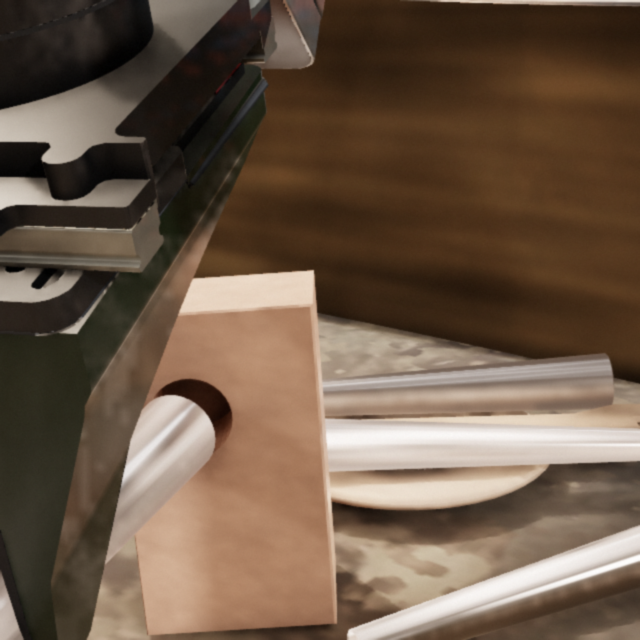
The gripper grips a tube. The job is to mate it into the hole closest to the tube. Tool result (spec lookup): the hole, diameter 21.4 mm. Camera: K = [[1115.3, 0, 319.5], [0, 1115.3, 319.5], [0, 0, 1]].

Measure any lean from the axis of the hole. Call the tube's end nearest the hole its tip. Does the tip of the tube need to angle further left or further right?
Further left

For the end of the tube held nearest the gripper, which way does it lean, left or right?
left

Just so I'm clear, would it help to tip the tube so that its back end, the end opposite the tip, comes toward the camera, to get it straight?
Yes

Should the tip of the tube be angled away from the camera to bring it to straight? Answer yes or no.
yes

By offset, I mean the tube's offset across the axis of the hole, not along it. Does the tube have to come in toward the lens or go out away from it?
in

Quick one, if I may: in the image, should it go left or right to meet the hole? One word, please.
right

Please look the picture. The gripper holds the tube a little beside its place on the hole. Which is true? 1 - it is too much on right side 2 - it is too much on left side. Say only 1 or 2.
2

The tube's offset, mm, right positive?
-2.0 mm
